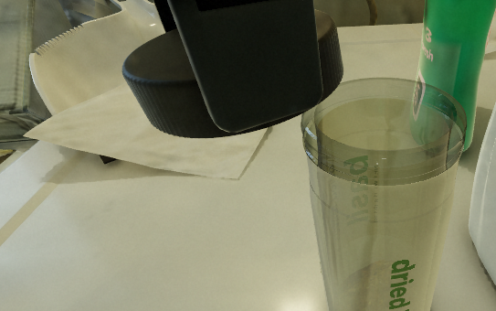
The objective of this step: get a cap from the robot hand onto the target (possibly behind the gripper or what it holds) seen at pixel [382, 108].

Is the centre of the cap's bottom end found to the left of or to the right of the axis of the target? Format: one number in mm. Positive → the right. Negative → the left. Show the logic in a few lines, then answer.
Leading end at (250, 84), target at (382, 108)
Gap along the axis ≈ 6.8 mm
Pushed straight on, it lands at (255, 106)
Its miss has a component of 126.4 px to the left
Scale that way ≈ 3.59 px/mm
Offset = 126.4 / 3.59 = 35.2 mm
Final answer: -35.2
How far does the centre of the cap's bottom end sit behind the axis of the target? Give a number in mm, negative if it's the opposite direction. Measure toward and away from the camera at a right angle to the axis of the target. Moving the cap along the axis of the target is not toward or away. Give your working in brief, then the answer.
Leading end at (250, 84), target at (382, 108)
Gap along the axis ≈ 6.8 mm
Pushed straight on, it lands at (255, 106)
Its miss has a component of 12.9 px away from the viewer
Scale that way ≈ 1.66 px/mm
Offset = 12.9 / 1.66 = 7.8 mm
Final answer: 7.8
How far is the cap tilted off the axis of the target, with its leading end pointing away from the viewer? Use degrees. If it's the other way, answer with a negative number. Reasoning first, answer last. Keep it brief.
Leading end at (250, 84)
10 mm back along its center line: (237, 47)
If it were straight, that would be at (241, 46)
The difference has a component of 0.3 px toward the viewer
At about 1.38 px/mm, that's 0.3 / 1.38 = 0.2 mm
Its rear end leans asin(0.2 / 10) = 1° that way, so its leading end points away from the viewer
Final answer: 1
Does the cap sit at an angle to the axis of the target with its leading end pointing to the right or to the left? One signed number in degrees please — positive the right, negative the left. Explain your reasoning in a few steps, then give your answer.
Leading end at (250, 84)
10 mm back along its center line: (237, 47)
If it were straight, that would be at (241, 46)
The difference has a component of 4.1 px to the left
At about 4.09 px/mm, that's 4.1 / 4.09 = 1.0 mm
Its rear end leans asin(1.0 / 10) = 6° that way, so its leading end points to the right
Final answer: 6
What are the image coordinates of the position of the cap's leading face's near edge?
(236, 136)
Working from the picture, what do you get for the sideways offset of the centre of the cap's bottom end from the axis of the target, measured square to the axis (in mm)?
36.0 mm
